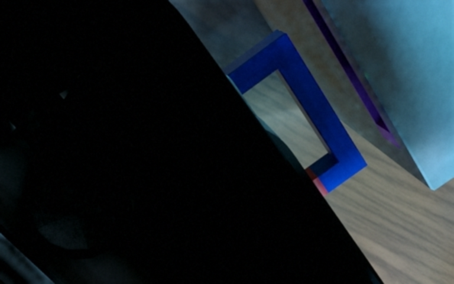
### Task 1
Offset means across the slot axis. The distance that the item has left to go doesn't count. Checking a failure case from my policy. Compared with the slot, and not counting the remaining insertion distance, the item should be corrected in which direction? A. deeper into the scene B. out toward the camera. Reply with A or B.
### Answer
B
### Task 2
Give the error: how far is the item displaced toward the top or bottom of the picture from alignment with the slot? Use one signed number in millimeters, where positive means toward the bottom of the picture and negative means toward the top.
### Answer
+4.8 mm
